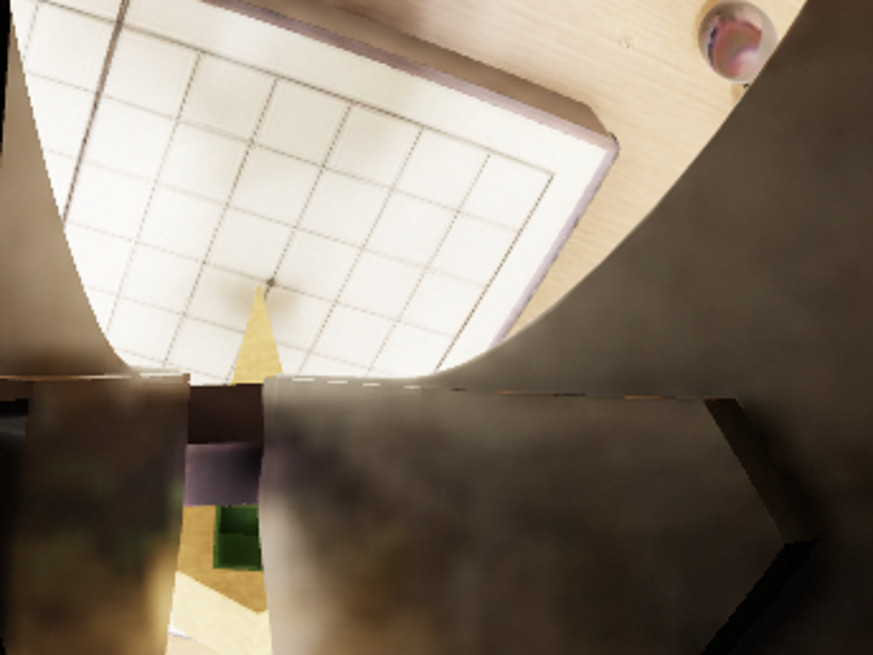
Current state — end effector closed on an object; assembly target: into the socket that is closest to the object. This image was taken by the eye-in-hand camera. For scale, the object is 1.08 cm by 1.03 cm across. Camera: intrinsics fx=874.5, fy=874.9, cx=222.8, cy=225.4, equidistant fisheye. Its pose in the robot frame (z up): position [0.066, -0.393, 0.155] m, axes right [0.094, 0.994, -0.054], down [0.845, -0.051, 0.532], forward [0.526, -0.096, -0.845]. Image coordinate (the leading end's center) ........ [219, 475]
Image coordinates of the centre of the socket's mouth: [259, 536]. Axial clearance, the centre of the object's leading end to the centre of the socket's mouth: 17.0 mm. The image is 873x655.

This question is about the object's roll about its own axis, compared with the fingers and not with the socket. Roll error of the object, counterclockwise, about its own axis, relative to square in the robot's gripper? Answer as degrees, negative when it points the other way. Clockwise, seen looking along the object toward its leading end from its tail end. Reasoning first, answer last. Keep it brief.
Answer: Across its leading end, its midline runs from [176, 476] to [261, 474]
Square in the fingers, that would run from [176, 473] to [261, 477]
So it's rolled about 6° counterclockwise
So: 6

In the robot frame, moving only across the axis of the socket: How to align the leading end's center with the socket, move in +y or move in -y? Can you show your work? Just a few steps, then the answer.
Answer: Move right ≈ 6.2 mm, along [0.15, 0.99, 0.04]
Move away from the camera ≈ 3.9 mm, along [0.01, 0.04, -1.00]
y: 6.2 × 0.99 + 3.9 × 0.04 = 6.3 mm
So: +y

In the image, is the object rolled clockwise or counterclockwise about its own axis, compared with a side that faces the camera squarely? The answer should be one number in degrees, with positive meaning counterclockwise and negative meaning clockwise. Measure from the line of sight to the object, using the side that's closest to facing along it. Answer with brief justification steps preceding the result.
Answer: Across its leading end, its midline runs from [176, 476] to [261, 474]
Square to the camera, that would run from [176, 471] to [261, 479]
So it's rolled about 9° counterclockwise
So: 9

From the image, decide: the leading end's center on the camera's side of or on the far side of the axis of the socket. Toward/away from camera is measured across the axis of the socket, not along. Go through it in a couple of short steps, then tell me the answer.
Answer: Leading end at [219, 475], socket at [259, 536]
Gap along the axis ≈ 17.0 mm
Pushed straight in, it lands at [213, 553]
Its miss has a component of 21.4 px towards the camera
Scale that way ≈ 5.52 px/mm
Offset = 21.4 / 5.52 = 3.9 mm
So: camera's side

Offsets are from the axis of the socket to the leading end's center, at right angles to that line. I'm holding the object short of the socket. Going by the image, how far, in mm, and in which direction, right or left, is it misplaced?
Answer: 6.2 mm, left

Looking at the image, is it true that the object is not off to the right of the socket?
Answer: Yes

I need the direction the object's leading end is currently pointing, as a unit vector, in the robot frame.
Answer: [0.99, -0.15, 0.02]

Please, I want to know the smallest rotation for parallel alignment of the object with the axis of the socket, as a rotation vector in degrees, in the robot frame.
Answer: [0, 1, 0]

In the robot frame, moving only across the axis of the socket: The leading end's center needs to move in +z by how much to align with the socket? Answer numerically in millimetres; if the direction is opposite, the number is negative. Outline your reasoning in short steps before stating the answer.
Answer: Move right ≈ 6.2 mm, along [0.15, 0.99, 0.04]
Move away from the camera ≈ 3.9 mm, along [0.01, 0.04, -1.00]
z: 6.2 × 0.04 + 3.9 × -1.0 = -3.7 mm
So: -3.7

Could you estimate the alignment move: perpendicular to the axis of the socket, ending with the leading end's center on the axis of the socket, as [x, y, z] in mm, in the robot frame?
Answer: [0.9, 6.3, -3.6]

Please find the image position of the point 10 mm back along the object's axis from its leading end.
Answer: [223, 419]

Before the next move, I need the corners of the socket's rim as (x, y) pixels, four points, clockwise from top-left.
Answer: [220, 505], [297, 509], [300, 569], [217, 565]

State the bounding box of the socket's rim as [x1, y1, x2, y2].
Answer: [217, 505, 300, 569]

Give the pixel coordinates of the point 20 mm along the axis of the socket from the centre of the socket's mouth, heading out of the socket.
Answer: [271, 442]
